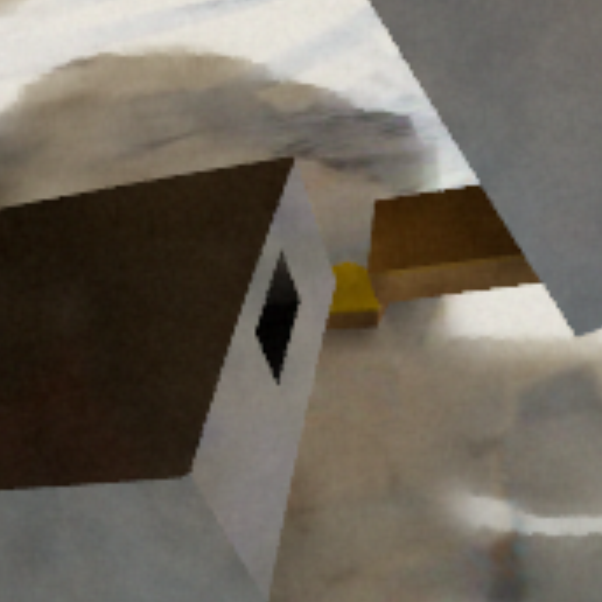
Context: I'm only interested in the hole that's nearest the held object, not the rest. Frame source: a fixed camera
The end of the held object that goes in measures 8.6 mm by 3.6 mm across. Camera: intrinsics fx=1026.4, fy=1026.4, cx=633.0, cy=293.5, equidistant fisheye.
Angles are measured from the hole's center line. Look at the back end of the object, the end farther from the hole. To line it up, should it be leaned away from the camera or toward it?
Toward it
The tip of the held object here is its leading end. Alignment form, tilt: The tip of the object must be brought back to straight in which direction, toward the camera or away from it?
The tip must be brought back 4.1° away from the camera.
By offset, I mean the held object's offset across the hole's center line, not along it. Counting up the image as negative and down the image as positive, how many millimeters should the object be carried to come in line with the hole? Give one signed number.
+4.1 mm
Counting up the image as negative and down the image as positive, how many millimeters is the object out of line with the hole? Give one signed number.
-4.1 mm
